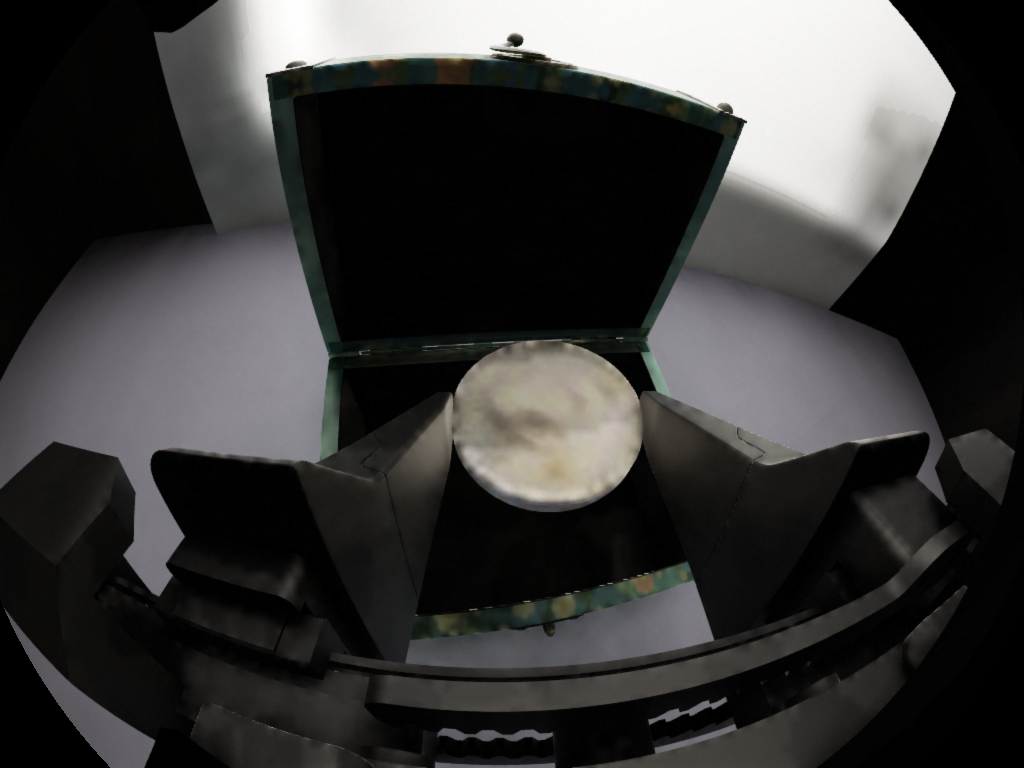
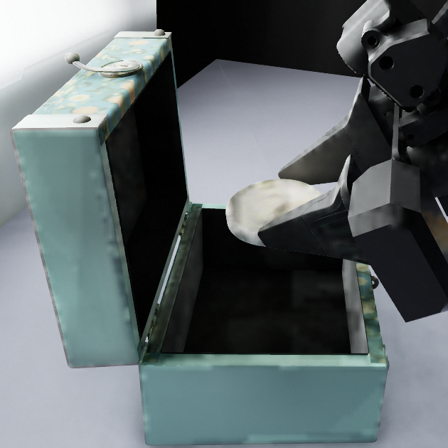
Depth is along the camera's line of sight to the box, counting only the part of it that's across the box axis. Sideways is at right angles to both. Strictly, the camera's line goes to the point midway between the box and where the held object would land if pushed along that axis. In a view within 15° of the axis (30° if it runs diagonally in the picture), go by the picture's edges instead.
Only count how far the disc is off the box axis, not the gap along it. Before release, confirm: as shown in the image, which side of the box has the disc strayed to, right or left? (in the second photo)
Right
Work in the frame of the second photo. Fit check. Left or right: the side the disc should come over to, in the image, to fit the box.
Left
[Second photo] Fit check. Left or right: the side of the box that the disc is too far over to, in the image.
Right
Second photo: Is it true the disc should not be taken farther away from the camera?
Yes
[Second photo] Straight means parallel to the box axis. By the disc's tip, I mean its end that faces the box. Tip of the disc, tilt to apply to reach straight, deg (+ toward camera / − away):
5.4°
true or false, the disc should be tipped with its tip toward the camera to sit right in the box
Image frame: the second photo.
true
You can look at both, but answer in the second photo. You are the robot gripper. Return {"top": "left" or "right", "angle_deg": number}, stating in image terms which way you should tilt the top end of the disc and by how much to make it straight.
{"top": "right", "angle_deg": 6.3}
